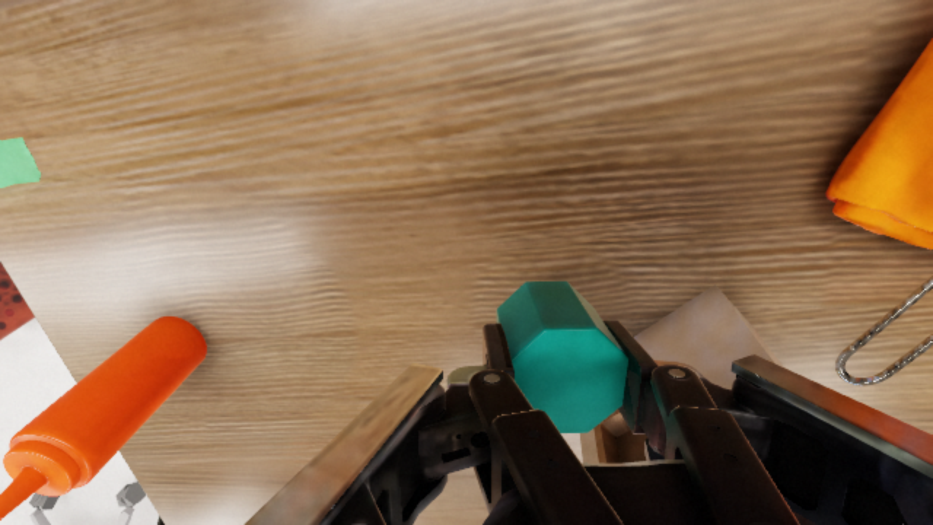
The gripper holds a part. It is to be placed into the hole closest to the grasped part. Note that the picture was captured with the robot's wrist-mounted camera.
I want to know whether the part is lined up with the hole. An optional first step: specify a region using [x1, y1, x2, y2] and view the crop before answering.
[420, 165, 780, 525]
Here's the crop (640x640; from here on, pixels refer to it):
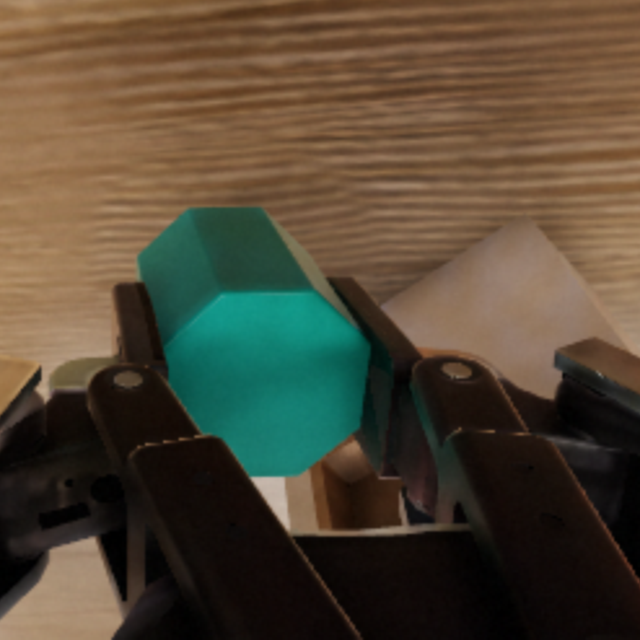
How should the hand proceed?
Roll the part 11 degrees clockwise, as seen from its rear end. Shift the part 2.4 mm away from the viewer. Then guide it straight in.
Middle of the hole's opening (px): (408, 492)
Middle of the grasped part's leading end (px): (301, 388)
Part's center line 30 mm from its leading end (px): (200, 295)
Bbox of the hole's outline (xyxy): [320, 379, 529, 622]
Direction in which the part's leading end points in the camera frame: [0.71, 0.66, 0.23]
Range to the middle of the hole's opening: 19.9 cm
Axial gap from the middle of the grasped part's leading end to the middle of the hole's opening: 37.2 mm
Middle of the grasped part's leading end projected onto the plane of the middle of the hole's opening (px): (415, 497)
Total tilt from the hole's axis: 2 degrees
